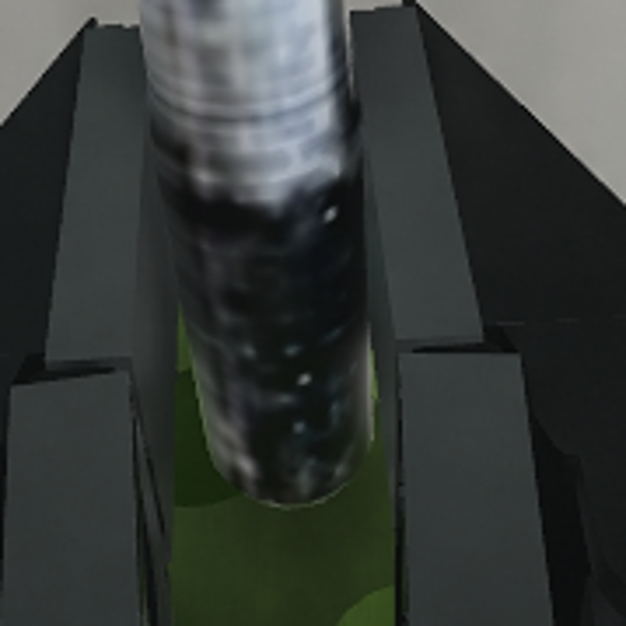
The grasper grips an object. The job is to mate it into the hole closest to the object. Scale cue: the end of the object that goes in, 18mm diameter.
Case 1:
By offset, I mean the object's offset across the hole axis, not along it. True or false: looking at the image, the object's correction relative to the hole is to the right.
False
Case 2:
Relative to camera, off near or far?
Near
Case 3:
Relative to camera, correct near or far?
Far
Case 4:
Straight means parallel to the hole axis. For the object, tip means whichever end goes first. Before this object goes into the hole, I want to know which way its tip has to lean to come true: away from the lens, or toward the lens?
Away from the lens
